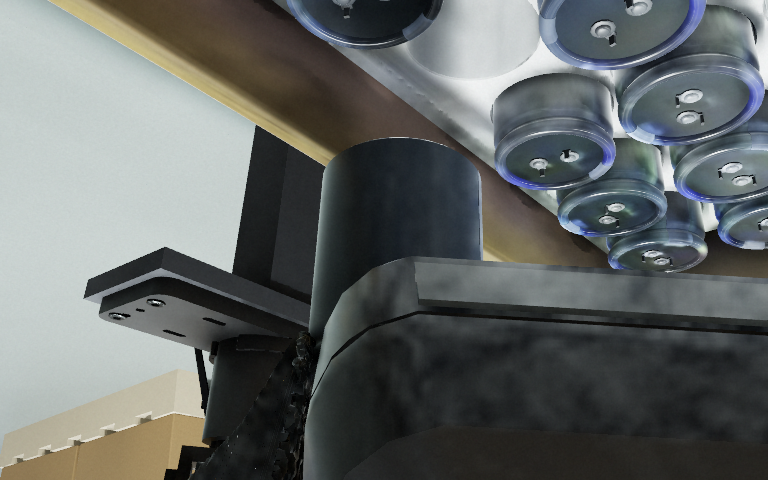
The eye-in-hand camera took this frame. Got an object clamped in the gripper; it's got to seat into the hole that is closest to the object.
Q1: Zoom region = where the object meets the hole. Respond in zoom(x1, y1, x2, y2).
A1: zoom(200, 0, 660, 460)
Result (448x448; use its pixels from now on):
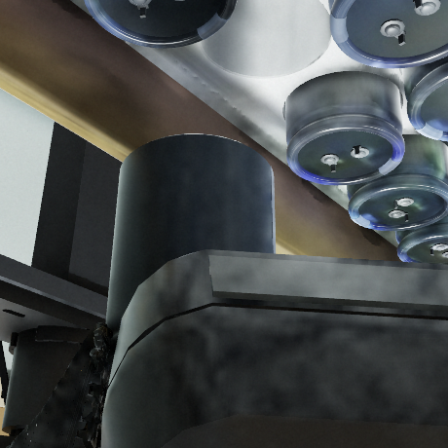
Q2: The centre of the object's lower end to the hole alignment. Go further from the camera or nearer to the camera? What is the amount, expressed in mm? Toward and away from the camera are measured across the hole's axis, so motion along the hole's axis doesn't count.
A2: 11.3 mm further
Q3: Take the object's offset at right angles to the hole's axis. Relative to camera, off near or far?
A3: Near
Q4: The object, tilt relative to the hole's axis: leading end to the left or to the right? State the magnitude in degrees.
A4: 1° left
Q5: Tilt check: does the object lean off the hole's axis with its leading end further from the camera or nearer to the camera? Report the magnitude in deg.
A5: 1° further
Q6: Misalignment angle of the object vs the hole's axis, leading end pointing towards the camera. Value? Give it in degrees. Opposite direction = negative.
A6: -1
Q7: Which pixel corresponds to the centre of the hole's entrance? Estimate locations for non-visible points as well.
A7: (264, 35)
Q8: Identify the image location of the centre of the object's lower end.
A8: (196, 175)
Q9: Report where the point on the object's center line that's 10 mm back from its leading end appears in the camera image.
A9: (195, 210)
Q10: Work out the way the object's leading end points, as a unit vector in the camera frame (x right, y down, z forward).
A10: [0.04, -0.89, 0.46]
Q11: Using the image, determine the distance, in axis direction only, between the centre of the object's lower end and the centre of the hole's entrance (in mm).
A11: 55.3
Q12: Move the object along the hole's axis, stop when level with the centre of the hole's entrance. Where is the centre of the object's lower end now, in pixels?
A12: (204, 8)
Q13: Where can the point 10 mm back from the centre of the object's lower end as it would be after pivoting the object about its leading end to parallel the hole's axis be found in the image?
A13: (194, 210)
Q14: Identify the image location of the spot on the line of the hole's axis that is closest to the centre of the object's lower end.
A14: (264, 198)
